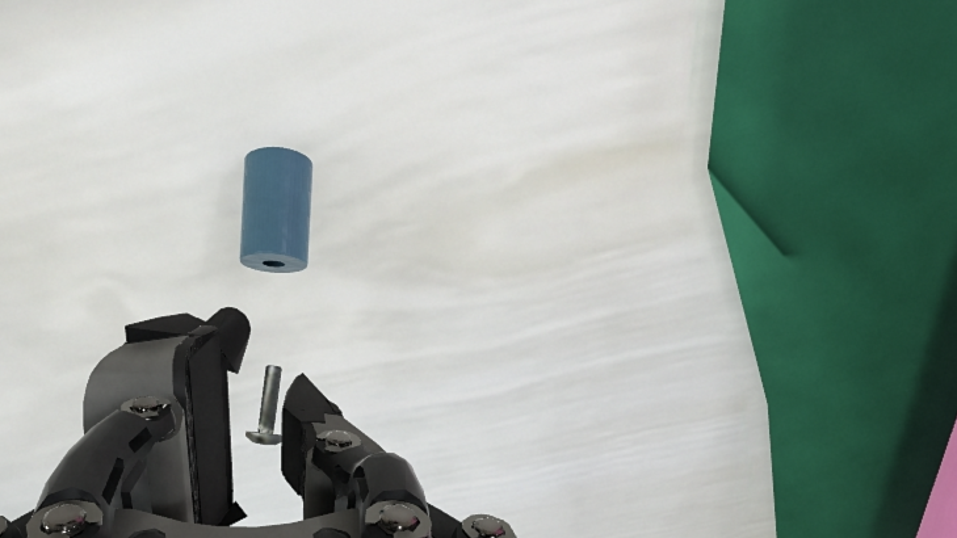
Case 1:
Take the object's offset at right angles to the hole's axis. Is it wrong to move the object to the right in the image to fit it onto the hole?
Yes

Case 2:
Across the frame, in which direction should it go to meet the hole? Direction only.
left

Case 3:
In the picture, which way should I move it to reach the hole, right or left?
left

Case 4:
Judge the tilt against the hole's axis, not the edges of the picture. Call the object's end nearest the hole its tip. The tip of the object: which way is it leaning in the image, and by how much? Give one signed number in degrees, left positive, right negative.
-4°

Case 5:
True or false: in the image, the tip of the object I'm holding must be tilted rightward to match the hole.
False

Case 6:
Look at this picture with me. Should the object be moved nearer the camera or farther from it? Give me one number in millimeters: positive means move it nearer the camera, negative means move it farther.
+2.9 mm

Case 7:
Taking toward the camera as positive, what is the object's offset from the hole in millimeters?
-2.9 mm

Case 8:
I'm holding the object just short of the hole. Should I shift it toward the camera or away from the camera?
I should shift it toward the camera.
